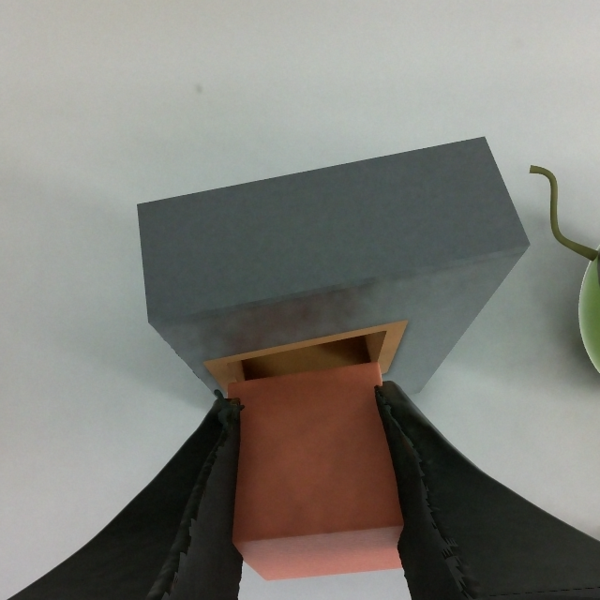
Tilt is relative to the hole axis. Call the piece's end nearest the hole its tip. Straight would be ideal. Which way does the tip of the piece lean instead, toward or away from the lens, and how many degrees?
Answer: Away from the lens, 17°
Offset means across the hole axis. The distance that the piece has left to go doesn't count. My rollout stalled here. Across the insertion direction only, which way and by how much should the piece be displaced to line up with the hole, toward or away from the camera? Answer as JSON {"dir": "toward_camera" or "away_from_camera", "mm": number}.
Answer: {"dir": "toward_camera", "mm": 2.6}
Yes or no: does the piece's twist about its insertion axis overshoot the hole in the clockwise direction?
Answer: No
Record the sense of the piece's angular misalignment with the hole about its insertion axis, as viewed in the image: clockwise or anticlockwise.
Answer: anticlockwise
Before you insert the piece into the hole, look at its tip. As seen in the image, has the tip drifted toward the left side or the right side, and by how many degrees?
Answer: The right side, 7 degrees
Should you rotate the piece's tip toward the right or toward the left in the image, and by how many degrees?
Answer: Toward the left, 7°
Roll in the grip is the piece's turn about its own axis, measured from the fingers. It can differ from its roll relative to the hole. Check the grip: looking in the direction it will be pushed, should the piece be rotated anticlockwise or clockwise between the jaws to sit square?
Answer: It should be rotated clockwise between the jaws.
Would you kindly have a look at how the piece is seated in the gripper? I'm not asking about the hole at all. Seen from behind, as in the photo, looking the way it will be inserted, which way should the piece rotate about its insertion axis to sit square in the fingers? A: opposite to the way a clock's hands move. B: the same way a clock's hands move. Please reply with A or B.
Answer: B
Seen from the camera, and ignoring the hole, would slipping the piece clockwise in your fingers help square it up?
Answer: Yes
